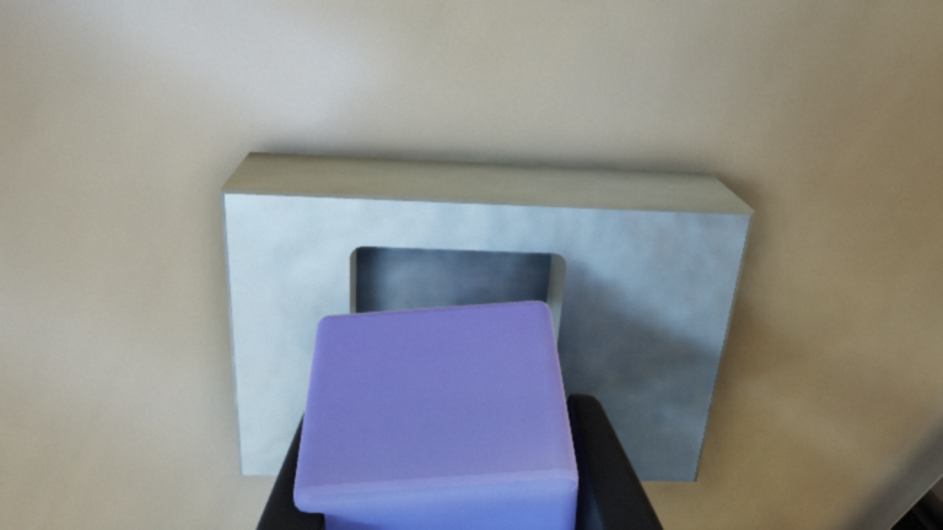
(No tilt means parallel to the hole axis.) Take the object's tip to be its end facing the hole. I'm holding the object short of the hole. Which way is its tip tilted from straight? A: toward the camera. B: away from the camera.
A

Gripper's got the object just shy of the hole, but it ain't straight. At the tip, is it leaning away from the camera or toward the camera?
Toward

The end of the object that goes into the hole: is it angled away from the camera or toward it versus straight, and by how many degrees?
Toward the camera, 19.5°

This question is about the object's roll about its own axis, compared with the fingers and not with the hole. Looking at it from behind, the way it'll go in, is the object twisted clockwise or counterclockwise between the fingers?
counterclockwise

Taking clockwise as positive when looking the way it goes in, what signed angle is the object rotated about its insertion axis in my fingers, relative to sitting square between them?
-7.5°

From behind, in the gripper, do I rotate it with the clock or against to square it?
with

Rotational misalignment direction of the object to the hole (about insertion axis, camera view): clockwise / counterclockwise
counterclockwise

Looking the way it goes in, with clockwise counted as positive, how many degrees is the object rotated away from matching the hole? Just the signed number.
-7.7

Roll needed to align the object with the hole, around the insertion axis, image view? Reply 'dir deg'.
cw 7.7

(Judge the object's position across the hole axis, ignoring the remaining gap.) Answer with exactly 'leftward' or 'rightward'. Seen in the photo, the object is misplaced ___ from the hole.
leftward

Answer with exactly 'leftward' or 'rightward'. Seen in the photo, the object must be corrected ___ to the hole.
rightward
